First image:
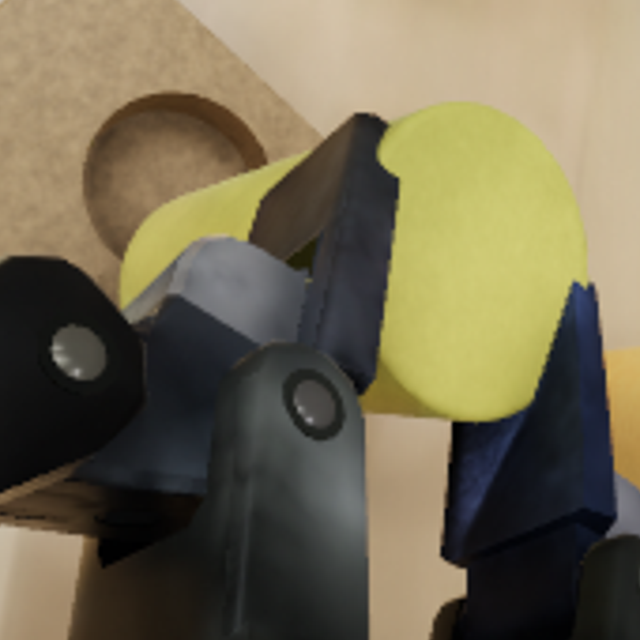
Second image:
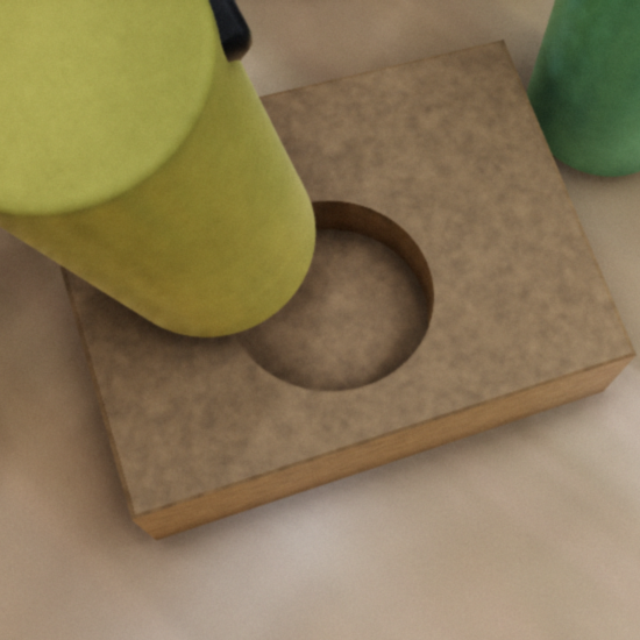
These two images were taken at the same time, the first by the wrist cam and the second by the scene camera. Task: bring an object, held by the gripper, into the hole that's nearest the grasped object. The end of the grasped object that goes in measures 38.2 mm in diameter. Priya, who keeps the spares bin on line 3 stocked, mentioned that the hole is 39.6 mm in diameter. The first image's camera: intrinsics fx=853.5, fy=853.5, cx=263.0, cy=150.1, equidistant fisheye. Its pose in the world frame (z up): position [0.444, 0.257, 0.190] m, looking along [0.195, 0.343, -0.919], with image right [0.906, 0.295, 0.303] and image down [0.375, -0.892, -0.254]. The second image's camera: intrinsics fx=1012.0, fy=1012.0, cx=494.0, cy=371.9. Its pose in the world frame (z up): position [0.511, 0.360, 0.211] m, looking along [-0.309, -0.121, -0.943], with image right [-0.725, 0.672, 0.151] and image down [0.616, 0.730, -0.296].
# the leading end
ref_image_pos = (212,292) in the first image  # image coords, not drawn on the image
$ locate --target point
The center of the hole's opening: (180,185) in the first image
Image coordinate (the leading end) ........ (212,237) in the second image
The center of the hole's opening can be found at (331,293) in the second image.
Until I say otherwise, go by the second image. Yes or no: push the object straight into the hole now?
No. Tilt the object's tail end 9° right and 7° away from the camera, pivoting on its leading end. Shift the object 20.3 mm right and 10.5 mm towards the camera. Then push it straight in.

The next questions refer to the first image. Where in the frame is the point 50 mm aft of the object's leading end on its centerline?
(370,277)

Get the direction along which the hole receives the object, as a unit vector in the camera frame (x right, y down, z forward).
[-0.30, 0.25, 0.92]

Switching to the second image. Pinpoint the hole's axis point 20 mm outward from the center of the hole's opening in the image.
(331,250)

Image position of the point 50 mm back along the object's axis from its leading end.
(115,131)

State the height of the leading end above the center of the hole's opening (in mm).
8.2 mm

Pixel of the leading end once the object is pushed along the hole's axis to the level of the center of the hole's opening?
(217,255)

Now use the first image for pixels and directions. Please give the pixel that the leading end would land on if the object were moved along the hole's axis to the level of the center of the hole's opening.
(202,296)
